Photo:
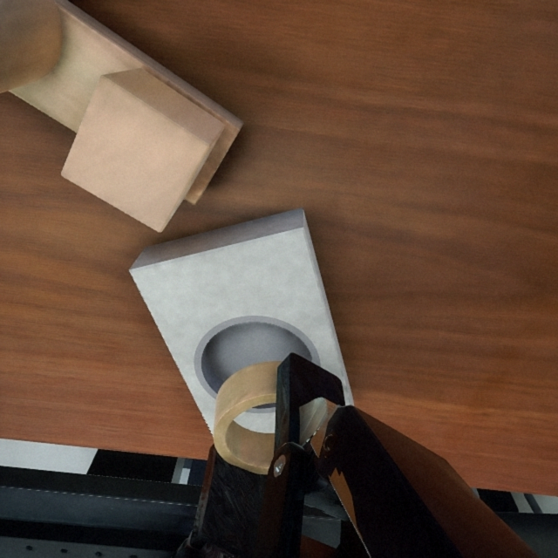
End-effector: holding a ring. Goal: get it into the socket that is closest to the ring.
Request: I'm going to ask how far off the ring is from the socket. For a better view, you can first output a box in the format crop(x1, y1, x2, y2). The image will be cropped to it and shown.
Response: crop(130, 240, 420, 530)
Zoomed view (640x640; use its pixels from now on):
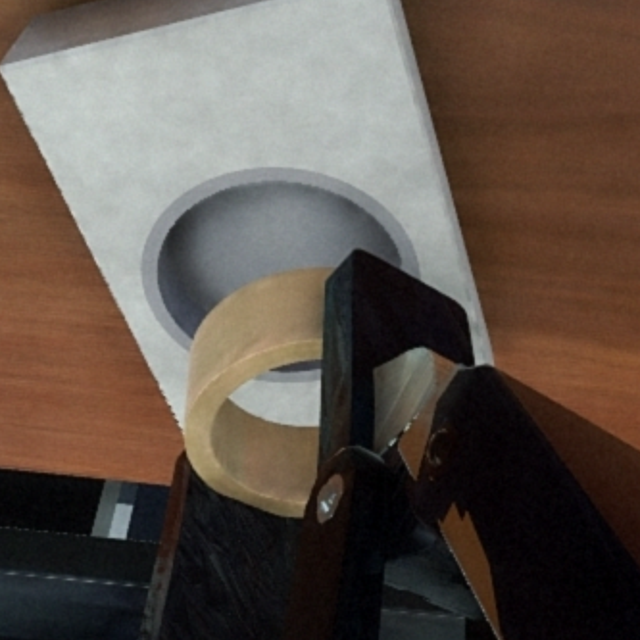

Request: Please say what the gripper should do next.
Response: Swing the ring's rear end 6° to the left, pivoting on its leading end. Shift the ring 7.0 mm to the left. Then guide it straight in.

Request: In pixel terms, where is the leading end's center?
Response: (314,357)

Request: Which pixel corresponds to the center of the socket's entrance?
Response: (280,282)

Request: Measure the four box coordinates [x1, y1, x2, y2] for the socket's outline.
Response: [157, 181, 404, 372]

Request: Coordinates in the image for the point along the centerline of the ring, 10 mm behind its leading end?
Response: (318,407)

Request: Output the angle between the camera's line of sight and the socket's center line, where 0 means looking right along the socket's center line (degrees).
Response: 41

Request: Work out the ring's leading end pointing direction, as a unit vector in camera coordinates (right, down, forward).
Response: [-0.07, -0.52, 0.85]

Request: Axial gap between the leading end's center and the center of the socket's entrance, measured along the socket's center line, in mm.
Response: 18.6 mm

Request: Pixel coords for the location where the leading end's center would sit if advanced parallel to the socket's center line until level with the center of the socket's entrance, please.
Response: (319,281)
